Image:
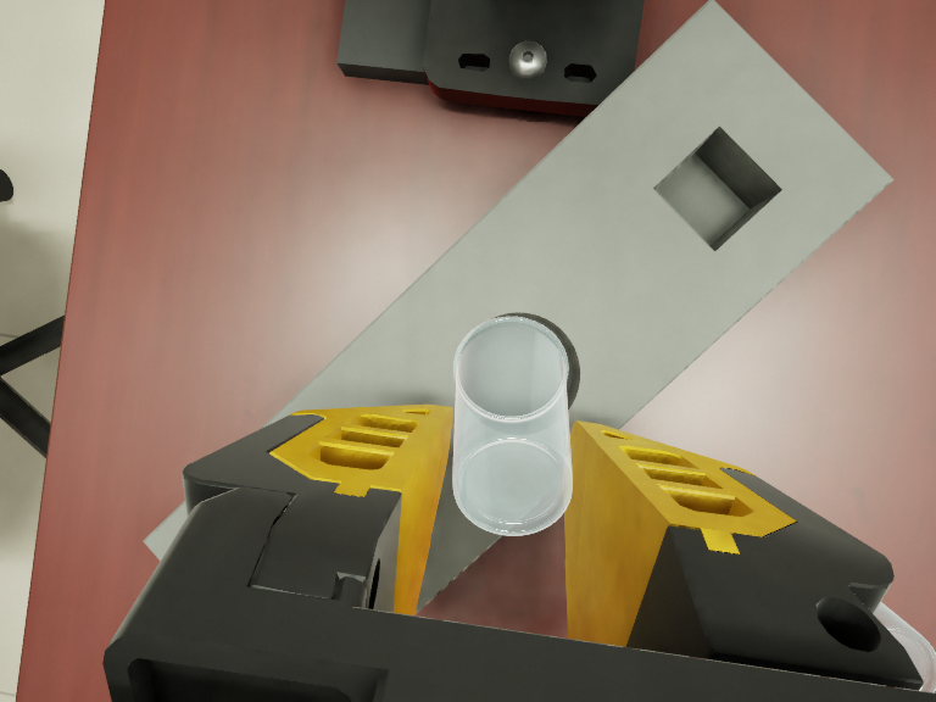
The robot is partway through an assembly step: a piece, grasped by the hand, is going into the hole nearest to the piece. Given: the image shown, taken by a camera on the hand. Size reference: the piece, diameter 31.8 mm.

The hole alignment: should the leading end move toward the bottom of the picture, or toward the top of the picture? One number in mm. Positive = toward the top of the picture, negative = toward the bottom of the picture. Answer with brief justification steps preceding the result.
Leading end at [510, 369], hole at [518, 373]
Gap along the axis ≈ 6.9 mm
Pushed straight in, it lands at [510, 368]
Its miss has a component of 5.1 px toward the top of the picture
Scale that way ≈ 3.45 px/mm
Offset = 5.1 / 3.45 = 1.5 mm
So: -1.5

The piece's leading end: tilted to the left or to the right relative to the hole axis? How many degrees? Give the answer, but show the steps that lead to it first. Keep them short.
Leading end at [510, 369]
50 mm back along its center line: [512, 473]
If it were straight, that would be at [508, 378]
The difference has a component of 3.8 px to the right
At about 5.02 px/mm, that's 3.8 / 5.02 = 0.8 mm
Its rear end leans asin(0.8 / 50) = 1° that way, so its leading end points to the left
So: left, 1 degree

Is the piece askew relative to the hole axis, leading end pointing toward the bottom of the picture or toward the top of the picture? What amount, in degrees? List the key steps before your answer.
Leading end at [510, 369]
50 mm back along its center line: [512, 473]
If it were straight, that would be at [508, 378]
The difference has a component of 97.9 px toward the bottom of the picture
At about 5.01 px/mm, that's 97.9 / 5.01 = 19.5 mm
Its rear end leans asin(19.5 / 50) = 23° that way, so its leading end points toward the top of the picture
So: up, 23 degrees
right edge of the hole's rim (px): [580, 374]
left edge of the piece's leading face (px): [453, 369]
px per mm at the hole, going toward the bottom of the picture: 3.5
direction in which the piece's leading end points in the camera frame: [0.06, -0.39, 0.92]
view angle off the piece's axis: 25 degrees
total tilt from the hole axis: 23 degrees
